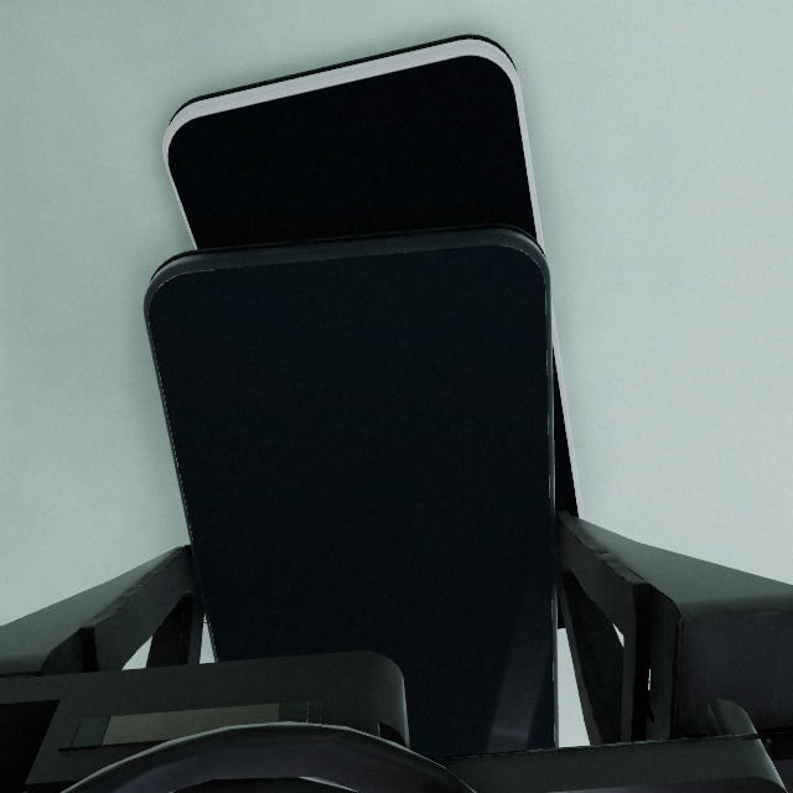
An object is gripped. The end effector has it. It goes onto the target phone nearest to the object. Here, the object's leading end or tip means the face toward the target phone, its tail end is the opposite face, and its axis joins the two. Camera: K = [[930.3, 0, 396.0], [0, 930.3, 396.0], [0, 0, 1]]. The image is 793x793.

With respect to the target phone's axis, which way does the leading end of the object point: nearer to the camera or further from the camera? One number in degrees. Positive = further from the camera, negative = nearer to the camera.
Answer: 7
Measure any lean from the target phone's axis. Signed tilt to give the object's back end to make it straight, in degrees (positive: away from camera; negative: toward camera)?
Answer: +7°
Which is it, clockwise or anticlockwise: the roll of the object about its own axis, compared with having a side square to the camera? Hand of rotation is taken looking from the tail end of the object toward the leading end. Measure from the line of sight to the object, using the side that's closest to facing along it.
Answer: Anticlockwise
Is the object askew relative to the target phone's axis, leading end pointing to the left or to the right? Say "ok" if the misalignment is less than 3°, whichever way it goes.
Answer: ok
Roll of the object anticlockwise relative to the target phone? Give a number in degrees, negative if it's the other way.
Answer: -8
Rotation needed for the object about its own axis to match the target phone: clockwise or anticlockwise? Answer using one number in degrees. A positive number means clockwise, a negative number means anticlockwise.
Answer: -8
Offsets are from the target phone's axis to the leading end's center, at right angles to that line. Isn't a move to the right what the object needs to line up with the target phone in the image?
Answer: Yes
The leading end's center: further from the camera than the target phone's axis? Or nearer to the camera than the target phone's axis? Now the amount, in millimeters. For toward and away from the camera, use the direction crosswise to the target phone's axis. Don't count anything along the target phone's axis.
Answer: Further, 30.1 mm
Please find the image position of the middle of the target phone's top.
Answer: (410, 416)
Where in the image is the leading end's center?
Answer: (377, 560)
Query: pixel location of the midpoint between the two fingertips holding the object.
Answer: (376, 552)
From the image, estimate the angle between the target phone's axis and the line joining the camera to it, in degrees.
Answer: 33°
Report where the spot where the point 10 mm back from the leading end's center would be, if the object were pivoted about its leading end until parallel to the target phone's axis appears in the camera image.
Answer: (377, 590)
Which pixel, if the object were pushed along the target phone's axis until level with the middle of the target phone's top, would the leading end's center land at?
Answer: (377, 521)
